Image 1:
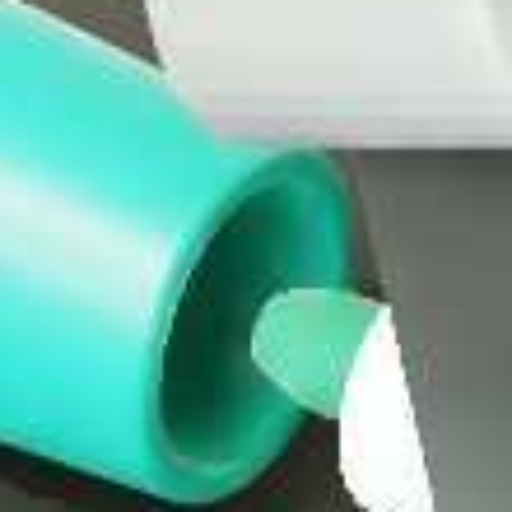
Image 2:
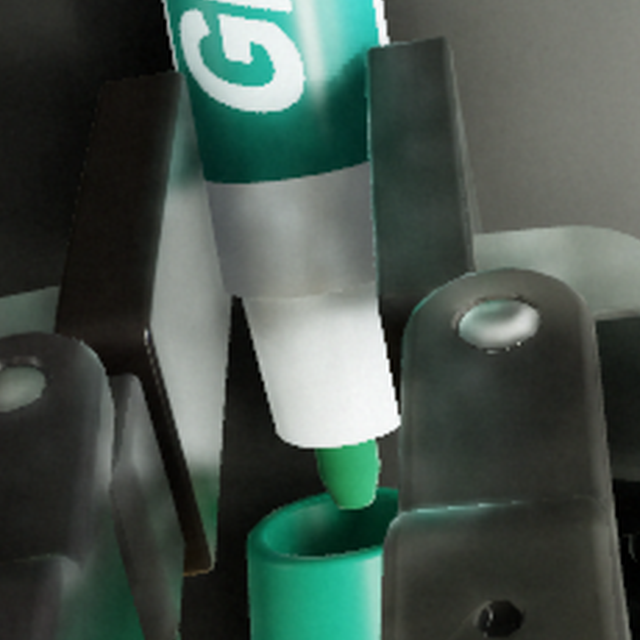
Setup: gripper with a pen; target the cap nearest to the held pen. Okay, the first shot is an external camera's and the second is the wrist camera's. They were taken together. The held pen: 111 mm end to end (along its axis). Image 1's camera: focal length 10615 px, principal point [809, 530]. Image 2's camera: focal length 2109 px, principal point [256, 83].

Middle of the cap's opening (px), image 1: [251, 325]
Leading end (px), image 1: [270, 327]
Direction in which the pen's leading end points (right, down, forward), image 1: [-0.84, -0.33, 0.43]
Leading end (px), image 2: [355, 504]
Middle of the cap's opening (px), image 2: [338, 524]
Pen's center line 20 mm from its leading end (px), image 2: [318, 279]
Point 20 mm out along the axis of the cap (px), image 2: [301, 303]
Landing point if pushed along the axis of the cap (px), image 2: [359, 528]
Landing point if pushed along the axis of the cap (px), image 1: [226, 310]
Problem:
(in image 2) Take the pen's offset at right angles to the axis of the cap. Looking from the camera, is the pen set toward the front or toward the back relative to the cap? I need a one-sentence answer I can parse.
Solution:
It is set toward the front.
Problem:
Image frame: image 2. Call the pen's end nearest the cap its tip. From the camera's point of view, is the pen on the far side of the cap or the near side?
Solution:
The near side
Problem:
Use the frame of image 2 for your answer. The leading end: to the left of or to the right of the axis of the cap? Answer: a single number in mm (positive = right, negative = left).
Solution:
2
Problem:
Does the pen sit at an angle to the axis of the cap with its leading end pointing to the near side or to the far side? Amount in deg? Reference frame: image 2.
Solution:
Near side, 0.9°
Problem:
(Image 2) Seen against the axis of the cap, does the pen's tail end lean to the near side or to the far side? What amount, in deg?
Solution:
Far side, 0.9°
